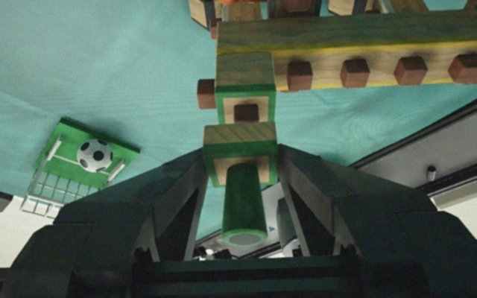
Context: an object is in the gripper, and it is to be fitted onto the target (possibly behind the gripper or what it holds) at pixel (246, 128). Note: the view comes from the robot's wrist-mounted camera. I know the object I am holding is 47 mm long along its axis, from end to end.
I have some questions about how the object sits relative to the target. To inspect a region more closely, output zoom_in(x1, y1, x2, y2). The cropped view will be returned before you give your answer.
zoom_in(150, 50, 320, 220)
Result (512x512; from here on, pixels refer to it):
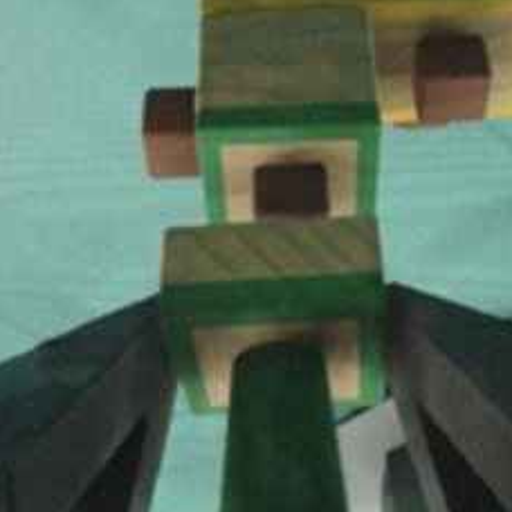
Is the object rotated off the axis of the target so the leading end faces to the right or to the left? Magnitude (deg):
0°
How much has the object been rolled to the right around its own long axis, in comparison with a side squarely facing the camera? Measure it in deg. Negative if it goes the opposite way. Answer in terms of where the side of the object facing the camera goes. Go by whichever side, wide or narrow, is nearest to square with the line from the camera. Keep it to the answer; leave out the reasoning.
-3
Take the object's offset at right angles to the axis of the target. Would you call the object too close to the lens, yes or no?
Yes
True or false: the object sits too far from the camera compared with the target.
False
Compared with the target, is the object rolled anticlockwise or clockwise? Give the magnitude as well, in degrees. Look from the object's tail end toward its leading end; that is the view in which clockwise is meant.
Anticlockwise, 2°
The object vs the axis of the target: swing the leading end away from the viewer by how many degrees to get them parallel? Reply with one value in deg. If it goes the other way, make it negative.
4
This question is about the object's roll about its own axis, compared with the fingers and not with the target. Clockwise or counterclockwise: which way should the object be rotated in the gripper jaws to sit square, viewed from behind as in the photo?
Clockwise
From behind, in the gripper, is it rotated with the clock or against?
against
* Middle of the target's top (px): (292, 237)
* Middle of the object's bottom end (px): (276, 277)
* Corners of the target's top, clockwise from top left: (253, 214), (329, 211), (329, 259), (257, 262)
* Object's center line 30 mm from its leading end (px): (282, 453)
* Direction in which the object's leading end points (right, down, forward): [-0.02, -0.84, 0.55]
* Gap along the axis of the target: 16.1 mm
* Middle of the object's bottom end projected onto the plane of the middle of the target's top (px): (274, 201)
